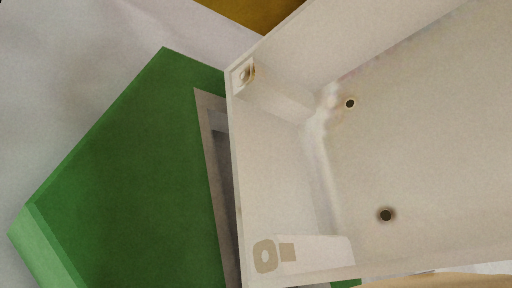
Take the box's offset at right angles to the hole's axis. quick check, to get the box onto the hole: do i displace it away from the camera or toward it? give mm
away from the camera, 1.8 mm
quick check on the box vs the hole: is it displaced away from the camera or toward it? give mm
toward the camera, 1.8 mm
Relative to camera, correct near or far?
Far
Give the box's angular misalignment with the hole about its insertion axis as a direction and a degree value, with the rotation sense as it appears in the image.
clockwise 6 deg
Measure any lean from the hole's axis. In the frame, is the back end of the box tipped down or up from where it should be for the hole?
down
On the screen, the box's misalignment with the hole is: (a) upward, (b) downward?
(a) upward
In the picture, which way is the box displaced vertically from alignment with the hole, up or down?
Up
